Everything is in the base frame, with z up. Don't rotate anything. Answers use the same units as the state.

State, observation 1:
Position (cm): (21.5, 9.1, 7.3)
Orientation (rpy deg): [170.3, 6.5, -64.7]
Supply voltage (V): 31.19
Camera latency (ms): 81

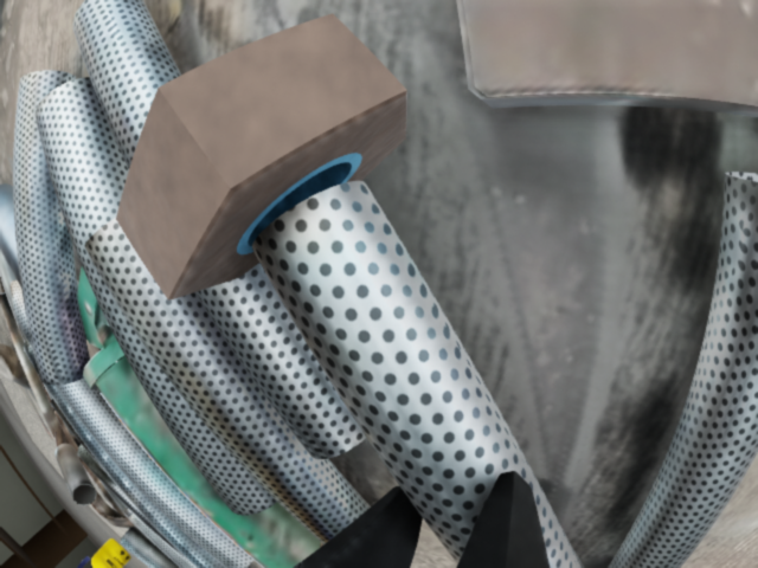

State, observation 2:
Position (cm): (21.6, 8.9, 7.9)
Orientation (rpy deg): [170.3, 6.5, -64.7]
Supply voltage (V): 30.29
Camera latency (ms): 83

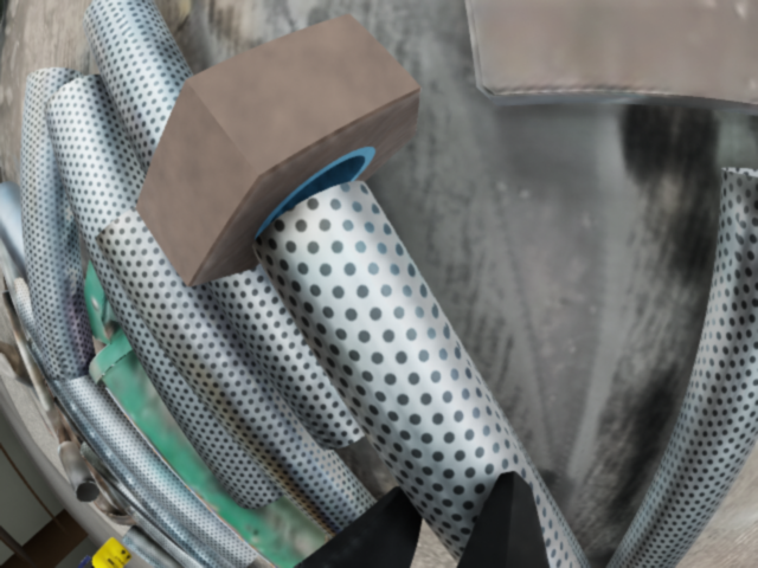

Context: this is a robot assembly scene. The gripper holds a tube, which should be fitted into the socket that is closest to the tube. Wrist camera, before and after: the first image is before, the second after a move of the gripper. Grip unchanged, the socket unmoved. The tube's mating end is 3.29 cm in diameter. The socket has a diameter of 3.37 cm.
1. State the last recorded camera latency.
83 ms
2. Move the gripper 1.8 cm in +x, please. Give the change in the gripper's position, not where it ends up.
(1.8, 0.0, 0.0)
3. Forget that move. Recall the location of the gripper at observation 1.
(21.5, 9.1, 7.3)
